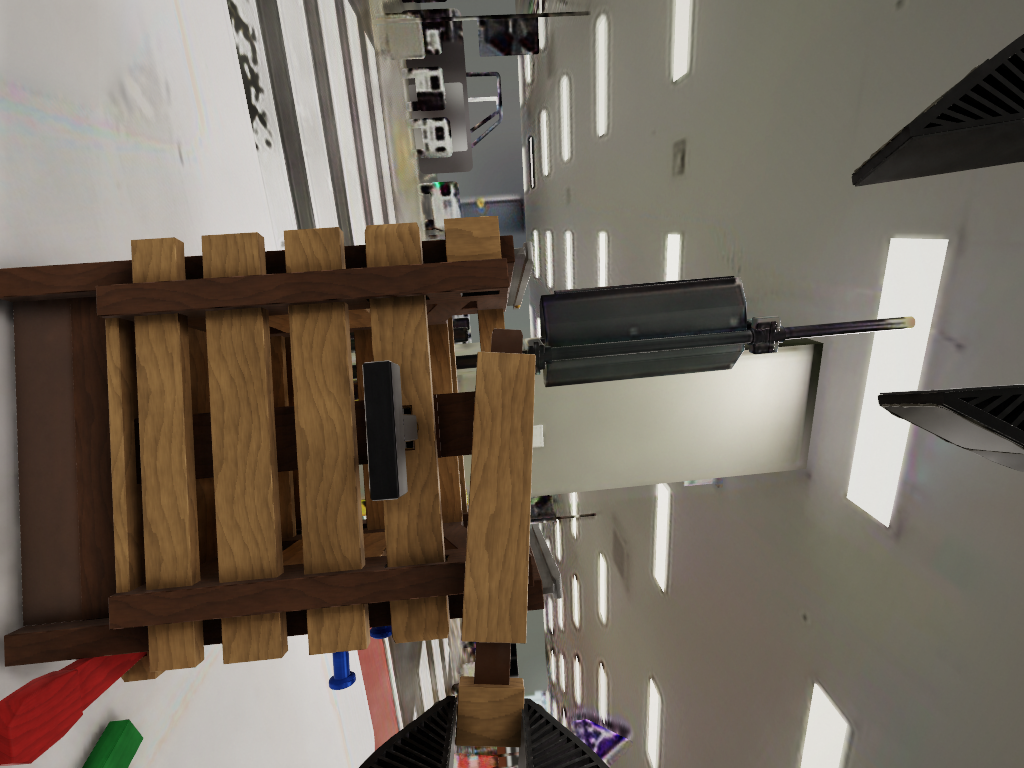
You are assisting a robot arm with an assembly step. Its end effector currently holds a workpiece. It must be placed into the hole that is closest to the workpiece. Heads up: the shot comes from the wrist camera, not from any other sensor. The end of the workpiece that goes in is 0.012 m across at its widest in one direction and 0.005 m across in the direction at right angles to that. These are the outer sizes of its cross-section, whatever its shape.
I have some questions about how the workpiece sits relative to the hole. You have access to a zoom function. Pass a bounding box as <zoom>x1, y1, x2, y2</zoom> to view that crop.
<zoom>360, 240, 610, 490</zoom>
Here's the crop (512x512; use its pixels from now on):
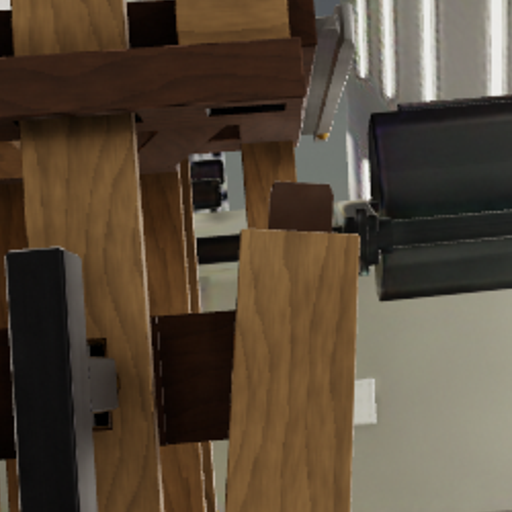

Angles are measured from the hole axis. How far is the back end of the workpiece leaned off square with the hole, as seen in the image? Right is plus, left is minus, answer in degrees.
-7.2°

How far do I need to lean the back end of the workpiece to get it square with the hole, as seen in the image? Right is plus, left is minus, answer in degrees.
7.2°

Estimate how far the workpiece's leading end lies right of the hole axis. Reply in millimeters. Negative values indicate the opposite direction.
9.7

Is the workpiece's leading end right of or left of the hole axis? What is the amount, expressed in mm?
9.7 mm right

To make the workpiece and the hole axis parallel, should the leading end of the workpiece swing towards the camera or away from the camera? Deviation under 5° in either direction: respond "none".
towards

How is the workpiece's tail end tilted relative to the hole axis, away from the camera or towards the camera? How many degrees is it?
8.0° towards

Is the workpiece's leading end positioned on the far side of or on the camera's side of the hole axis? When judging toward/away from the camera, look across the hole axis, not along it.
camera's side

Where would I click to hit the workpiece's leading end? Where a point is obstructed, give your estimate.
[302, 184]

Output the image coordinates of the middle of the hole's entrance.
[246, 109]

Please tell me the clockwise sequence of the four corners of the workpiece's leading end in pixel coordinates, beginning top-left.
[272, 179], [332, 182], [331, 189], [272, 186]

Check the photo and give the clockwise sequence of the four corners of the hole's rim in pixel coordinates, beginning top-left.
[209, 109], [282, 103], [282, 110], [210, 115]

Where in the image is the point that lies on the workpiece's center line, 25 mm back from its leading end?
[296, 314]

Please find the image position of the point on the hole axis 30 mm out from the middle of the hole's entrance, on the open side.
[258, 258]

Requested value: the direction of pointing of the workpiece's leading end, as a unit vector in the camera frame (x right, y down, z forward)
[0.04, -0.98, 0.19]

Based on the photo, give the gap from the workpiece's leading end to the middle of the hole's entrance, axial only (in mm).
17.5

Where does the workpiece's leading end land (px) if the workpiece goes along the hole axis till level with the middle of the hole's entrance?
[294, 94]

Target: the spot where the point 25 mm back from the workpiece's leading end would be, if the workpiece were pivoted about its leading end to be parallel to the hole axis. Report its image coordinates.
[312, 315]
